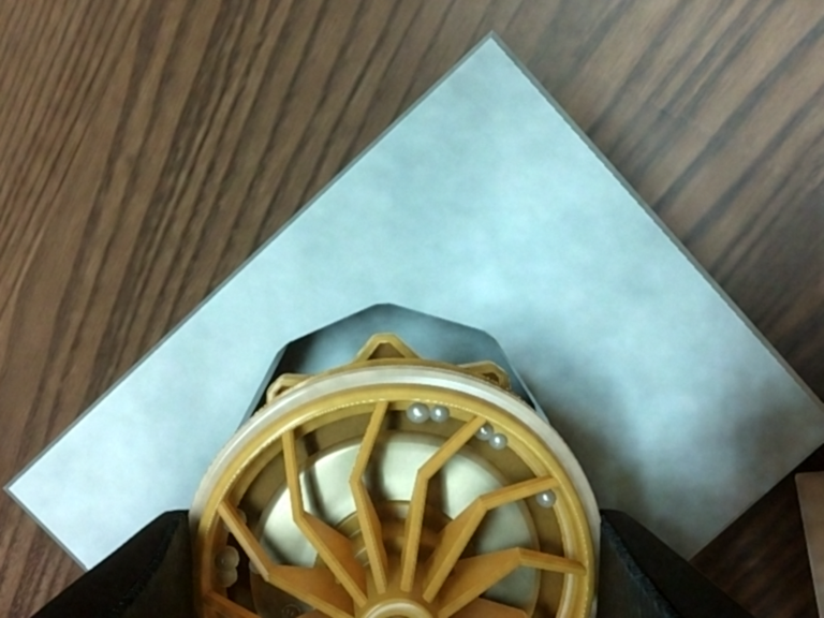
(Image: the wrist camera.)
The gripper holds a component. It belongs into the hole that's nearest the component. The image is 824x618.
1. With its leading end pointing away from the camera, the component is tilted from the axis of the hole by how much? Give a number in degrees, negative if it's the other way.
-4.2
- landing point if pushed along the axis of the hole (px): x=395, y=482
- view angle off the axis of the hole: 16.5°
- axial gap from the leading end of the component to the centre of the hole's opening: 7.2 mm
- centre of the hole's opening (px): x=392, y=463
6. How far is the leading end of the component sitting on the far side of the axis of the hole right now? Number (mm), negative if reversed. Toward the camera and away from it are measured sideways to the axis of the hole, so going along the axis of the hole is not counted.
3.1
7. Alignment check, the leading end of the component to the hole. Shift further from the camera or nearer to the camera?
nearer
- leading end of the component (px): x=394, y=497
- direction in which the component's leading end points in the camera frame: [-0.02, -0.15, 0.99]
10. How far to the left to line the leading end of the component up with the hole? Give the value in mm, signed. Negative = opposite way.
0.6
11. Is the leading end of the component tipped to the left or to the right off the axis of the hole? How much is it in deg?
left, 0.5°
